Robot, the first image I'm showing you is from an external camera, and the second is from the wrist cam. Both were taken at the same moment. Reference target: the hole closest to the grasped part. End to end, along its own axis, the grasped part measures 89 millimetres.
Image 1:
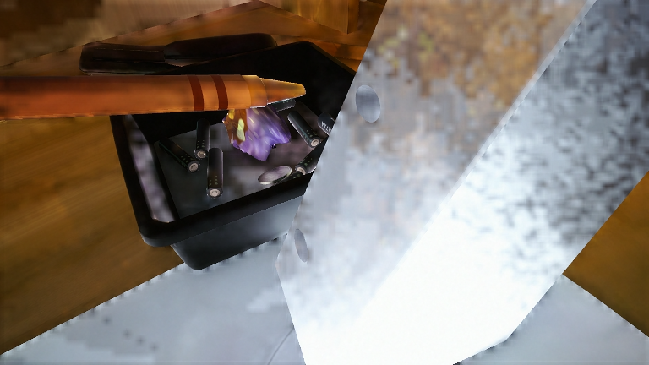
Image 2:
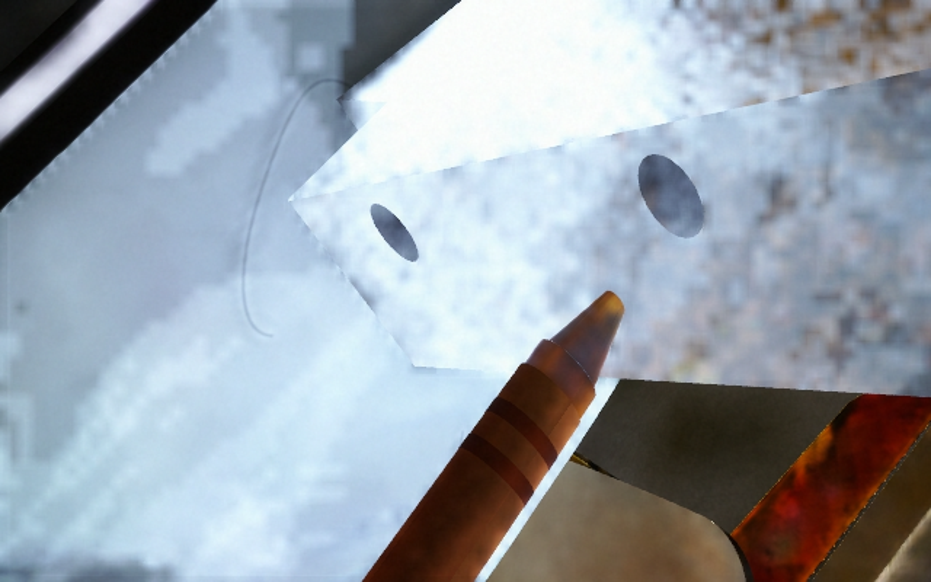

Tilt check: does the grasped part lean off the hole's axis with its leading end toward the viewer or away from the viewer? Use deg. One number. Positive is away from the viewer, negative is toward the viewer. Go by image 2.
-11
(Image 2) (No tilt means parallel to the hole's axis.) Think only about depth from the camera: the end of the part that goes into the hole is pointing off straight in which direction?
Toward the camera
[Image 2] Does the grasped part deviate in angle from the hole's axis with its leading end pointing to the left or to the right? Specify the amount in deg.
4° right
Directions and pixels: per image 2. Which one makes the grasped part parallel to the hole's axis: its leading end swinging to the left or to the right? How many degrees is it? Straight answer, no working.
4° left
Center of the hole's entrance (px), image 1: (367,103)
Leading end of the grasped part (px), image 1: (302,89)
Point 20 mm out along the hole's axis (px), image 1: (300,90)
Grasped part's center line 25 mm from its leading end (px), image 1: (195,92)
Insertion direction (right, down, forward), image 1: [0.87, 0.05, 0.49]
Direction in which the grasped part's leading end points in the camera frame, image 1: [0.89, -0.14, 0.43]
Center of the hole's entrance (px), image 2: (670,197)
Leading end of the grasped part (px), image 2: (616,300)
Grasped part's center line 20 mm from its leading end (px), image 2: (524,432)
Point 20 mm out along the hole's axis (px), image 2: (611,299)
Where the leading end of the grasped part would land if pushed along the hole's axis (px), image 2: (674,200)
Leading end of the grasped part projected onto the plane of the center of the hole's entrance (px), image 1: (368,102)
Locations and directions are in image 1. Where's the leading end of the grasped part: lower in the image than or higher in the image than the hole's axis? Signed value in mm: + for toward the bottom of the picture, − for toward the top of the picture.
0
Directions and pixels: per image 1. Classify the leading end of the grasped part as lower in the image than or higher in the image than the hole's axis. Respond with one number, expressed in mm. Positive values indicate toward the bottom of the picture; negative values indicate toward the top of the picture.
0
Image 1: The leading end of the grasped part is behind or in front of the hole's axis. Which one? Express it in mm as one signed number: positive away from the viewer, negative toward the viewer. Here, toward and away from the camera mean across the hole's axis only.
-1
